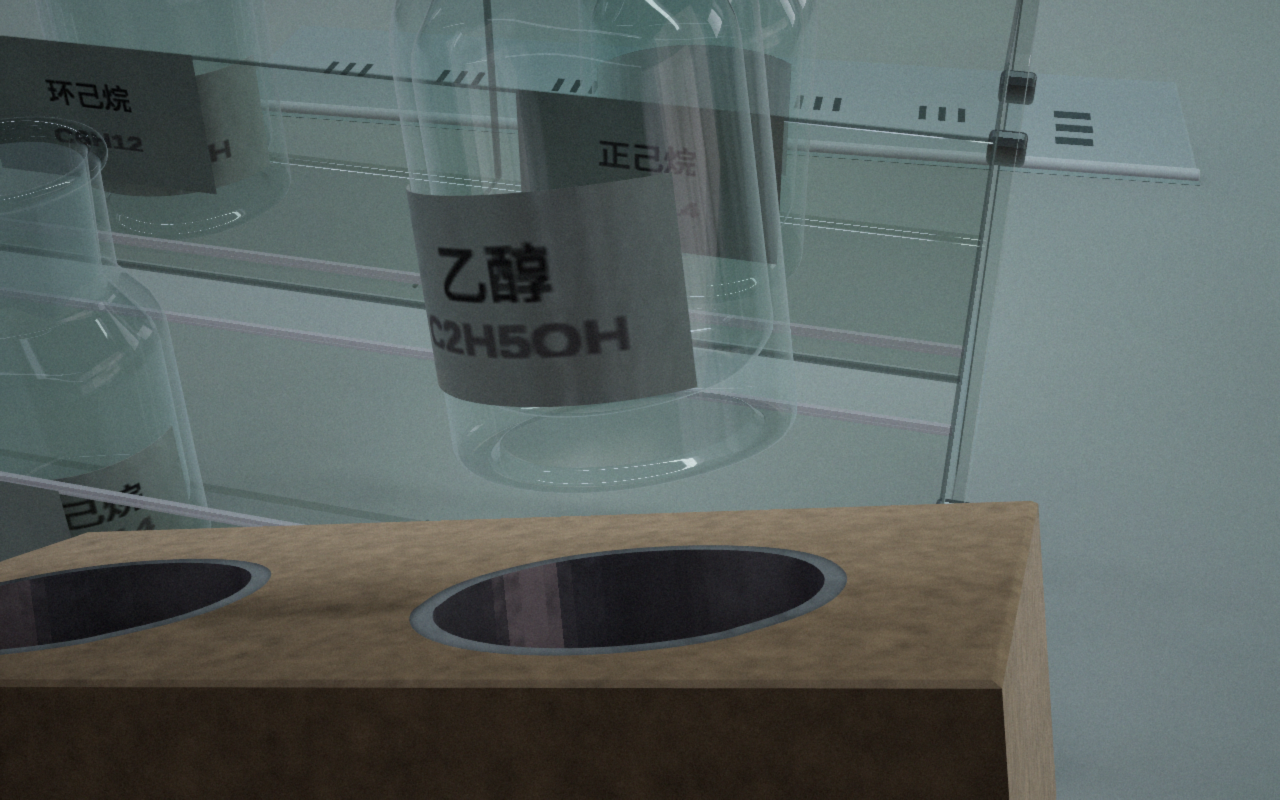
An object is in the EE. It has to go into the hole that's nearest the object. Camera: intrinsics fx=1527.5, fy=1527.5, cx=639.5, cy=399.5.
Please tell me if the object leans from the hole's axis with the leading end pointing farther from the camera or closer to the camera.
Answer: farther
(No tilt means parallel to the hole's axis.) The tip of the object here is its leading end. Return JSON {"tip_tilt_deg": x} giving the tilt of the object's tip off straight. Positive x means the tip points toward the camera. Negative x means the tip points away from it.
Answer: {"tip_tilt_deg": -8.9}
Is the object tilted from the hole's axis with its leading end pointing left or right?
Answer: right
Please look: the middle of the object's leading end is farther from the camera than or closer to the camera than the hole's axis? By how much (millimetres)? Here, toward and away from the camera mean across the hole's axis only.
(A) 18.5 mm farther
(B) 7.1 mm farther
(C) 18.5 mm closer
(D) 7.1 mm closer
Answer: A
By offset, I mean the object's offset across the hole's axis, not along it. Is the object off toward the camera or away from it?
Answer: away
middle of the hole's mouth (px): [630, 592]
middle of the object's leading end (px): [628, 438]
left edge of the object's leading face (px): [455, 461]
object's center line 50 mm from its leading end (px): [575, 34]
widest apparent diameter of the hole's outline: 392 px
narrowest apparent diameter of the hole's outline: 92 px
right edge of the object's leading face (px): [800, 416]
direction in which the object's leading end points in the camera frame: [0.12, 0.96, 0.26]
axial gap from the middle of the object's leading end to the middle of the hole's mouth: 15.3 mm
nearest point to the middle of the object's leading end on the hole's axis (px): [618, 461]
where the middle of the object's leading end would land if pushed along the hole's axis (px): [638, 558]
